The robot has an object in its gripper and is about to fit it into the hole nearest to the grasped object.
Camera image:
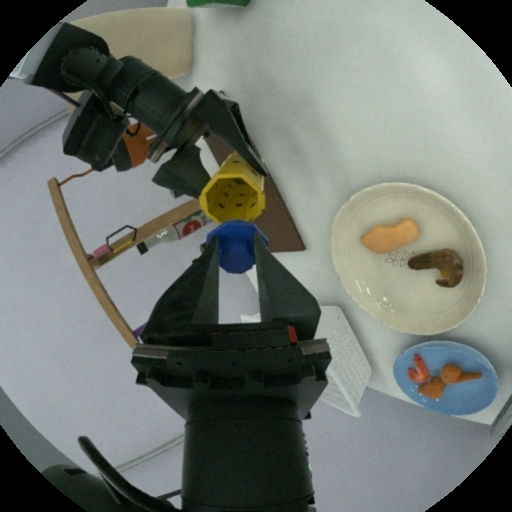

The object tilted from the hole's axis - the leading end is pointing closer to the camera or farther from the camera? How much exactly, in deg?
4° closer
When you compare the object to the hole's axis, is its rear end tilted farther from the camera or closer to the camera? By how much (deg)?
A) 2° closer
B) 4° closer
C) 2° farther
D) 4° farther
D
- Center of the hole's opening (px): (231, 202)
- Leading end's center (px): (236, 236)
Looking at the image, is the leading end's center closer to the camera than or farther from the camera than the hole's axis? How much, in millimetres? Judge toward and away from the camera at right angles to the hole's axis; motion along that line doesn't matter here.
25.3 mm farther
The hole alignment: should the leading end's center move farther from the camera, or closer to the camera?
Closer
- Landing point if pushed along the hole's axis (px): (237, 231)
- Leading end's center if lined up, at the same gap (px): (230, 206)
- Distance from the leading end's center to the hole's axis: 27.4 mm
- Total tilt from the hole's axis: 9°
